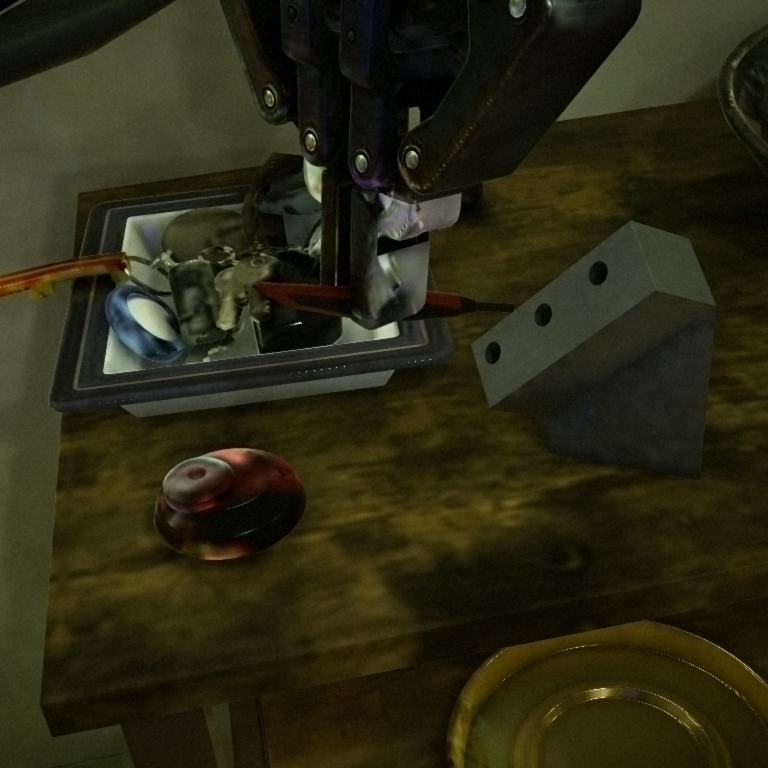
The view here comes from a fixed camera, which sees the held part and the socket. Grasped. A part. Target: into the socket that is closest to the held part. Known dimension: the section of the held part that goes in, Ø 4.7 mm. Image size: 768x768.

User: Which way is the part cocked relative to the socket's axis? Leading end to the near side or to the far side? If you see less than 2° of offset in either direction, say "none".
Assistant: Far side
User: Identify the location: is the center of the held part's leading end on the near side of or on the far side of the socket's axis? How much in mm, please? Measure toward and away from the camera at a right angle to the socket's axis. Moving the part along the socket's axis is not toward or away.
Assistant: Near side, 7 mm
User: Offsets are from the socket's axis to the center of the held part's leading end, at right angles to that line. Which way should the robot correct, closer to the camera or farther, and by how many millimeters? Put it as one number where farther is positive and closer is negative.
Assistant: +7 mm
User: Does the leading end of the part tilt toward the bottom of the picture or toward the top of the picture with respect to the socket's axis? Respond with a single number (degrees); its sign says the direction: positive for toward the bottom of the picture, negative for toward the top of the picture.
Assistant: -6
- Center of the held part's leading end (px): (511, 308)
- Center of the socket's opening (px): (543, 314)
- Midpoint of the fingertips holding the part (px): (374, 308)
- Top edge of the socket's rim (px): (545, 303)
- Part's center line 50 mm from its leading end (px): (382, 299)
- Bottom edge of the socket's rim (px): (540, 326)
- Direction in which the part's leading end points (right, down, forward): [0.75, 0.00, 0.66]
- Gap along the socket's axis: 20 mm
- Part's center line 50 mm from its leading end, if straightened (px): (377, 278)
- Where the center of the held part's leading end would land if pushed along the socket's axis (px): (558, 318)
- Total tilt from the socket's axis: 7°
